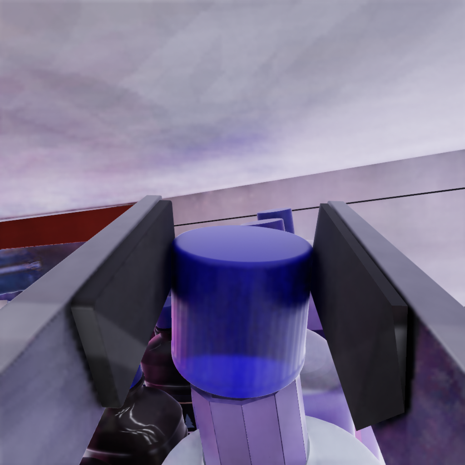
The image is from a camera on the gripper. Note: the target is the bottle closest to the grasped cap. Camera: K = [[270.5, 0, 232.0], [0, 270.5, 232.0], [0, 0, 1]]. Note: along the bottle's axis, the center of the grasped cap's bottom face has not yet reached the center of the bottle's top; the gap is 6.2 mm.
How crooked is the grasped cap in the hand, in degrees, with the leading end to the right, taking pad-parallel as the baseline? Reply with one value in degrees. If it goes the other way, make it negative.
-0.1
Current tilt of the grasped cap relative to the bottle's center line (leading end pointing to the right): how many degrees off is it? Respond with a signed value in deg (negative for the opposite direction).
-10.1
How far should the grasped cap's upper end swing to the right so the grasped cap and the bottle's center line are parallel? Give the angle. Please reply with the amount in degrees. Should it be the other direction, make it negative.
-10.1
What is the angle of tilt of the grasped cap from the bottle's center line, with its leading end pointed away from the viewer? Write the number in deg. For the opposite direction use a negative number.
6.4
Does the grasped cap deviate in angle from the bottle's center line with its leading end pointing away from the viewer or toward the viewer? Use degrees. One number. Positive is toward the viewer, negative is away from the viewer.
-6.4
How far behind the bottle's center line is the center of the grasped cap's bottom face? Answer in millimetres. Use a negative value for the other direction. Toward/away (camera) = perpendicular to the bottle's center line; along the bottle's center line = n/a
-0.1
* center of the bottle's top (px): [241, 362]
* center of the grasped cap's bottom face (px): [237, 344]
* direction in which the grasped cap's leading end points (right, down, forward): [-0.03, 0.97, 0.24]
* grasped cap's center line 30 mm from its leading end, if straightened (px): [221, 248]
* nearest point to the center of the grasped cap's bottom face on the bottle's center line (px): [238, 344]
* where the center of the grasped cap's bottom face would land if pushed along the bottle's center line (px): [240, 363]
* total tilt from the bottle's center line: 11.9°
